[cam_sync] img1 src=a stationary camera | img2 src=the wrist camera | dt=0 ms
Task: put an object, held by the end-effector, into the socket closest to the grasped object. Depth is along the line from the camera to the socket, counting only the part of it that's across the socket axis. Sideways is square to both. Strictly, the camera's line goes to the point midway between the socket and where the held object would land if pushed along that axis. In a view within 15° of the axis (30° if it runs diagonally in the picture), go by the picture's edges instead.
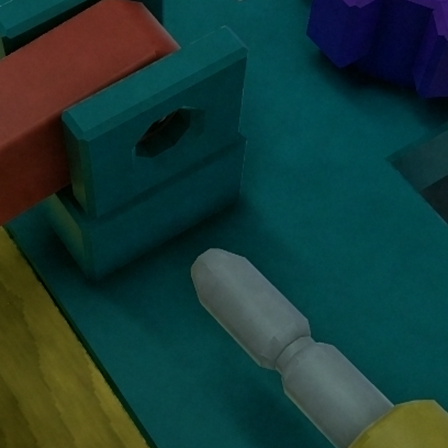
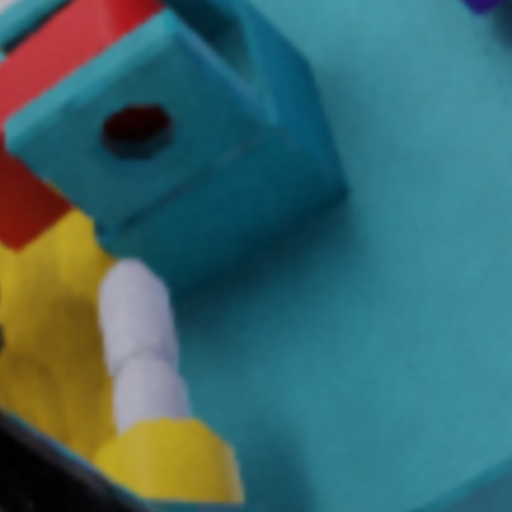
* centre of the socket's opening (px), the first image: (168, 139)
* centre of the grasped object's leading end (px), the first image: (204, 261)
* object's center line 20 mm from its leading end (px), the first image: (301, 361)
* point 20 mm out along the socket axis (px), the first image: (246, 240)
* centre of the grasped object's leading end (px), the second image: (128, 275)
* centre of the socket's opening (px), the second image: (139, 138)
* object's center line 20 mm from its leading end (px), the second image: (147, 381)
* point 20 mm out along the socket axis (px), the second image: (160, 250)
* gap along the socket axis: 19 mm
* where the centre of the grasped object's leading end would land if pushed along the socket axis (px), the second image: (111, 170)
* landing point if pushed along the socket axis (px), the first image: (132, 165)

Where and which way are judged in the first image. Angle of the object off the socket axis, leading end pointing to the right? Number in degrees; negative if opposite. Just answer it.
-6.9

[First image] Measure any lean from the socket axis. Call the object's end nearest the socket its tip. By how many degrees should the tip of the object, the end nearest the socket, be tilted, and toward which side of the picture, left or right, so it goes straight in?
6.9° to the right

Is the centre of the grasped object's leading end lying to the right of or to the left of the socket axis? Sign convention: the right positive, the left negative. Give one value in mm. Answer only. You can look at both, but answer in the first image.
-6

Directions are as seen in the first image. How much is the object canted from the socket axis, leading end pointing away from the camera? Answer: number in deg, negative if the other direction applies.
5.5
